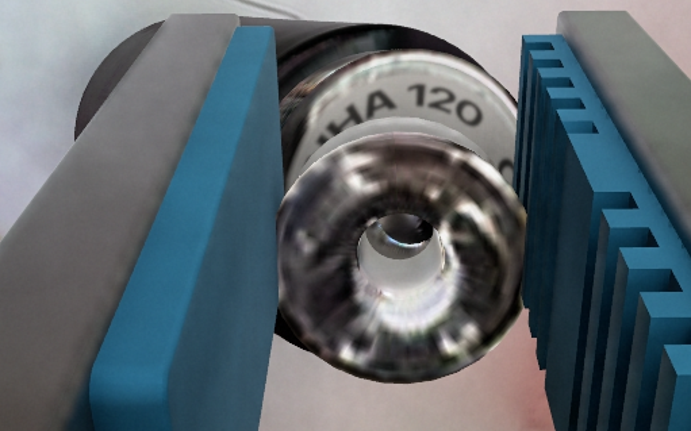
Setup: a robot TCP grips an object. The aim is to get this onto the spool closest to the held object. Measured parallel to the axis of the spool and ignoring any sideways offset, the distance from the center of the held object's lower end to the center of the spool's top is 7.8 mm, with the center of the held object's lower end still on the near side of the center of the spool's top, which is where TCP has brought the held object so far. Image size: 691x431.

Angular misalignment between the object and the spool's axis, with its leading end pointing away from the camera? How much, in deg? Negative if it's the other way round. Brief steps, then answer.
Leading end at (399, 227)
10 mm back along its center line: (401, 264)
If it were straight, that would be at (447, 245)
The difference has a component of 32.4 px closer to the camera
At about 10.84 px/mm, that's 32.4 / 10.84 = 3.0 mm
Its rear end leans asin(3.0 / 10) = 17° that way, so its leading end points farther from the camera
So: 17

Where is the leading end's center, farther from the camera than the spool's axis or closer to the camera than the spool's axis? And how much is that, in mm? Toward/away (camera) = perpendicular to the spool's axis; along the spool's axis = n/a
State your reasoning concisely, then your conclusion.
Leading end at (399, 227), spool at (413, 206)
Gap along the axis ≈ 7.8 mm
Pushed straight on, it lands at (368, 215)
Its miss has a component of 39.1 px closer to the camera
Scale that way ≈ 9.05 px/mm
Offset = 39.1 / 9.05 = 4.3 mm
So: 4.3 mm closer

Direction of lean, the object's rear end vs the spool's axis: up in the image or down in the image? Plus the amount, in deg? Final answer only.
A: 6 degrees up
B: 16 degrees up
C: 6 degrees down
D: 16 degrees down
D
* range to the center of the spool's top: 9.6 cm
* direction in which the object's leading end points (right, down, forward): [0.00, -0.27, 0.96]
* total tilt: 24 degrees
